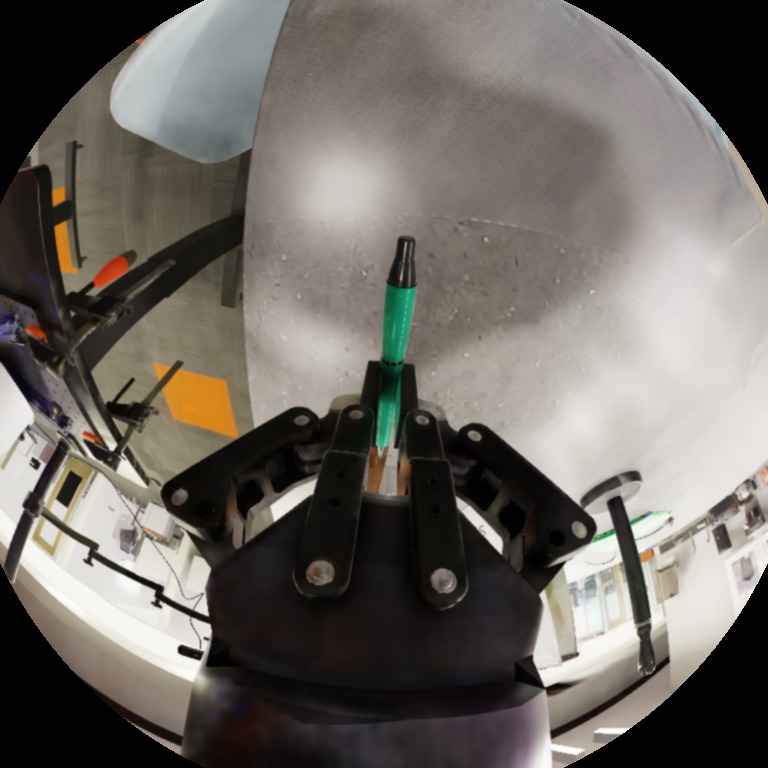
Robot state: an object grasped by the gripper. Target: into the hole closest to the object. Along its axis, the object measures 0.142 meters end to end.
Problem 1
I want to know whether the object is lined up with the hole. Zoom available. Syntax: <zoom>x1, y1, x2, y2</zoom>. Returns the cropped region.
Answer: <zoom>330, 400, 430, 500</zoom>
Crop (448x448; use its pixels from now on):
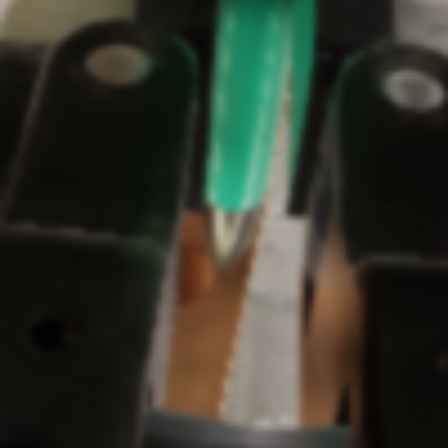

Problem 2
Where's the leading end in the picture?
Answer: (222, 263)

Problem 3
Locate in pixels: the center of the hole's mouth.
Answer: (176, 274)

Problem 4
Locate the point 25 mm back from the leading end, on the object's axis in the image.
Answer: (234, 169)

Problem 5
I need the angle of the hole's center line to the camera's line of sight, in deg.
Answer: 31.9

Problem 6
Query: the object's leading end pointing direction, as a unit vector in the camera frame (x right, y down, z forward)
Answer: [-0.08, 0.71, 0.70]

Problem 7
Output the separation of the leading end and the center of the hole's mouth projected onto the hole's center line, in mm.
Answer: 0

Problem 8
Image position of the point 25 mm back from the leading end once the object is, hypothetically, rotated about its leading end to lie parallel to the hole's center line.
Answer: (240, 165)

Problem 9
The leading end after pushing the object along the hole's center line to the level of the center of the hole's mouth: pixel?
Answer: (221, 264)

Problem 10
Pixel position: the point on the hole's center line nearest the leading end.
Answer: (176, 272)

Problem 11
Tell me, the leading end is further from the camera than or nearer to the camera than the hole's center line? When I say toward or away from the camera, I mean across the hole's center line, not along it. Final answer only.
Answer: Further

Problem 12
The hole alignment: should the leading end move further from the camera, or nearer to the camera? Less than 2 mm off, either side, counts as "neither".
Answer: Nearer

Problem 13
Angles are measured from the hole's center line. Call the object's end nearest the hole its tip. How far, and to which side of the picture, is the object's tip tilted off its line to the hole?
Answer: 1.7° to the right

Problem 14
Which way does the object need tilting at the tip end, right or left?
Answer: Left

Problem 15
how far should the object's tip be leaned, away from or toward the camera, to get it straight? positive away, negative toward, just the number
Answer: -1.9°

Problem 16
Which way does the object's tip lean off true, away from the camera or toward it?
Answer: Away
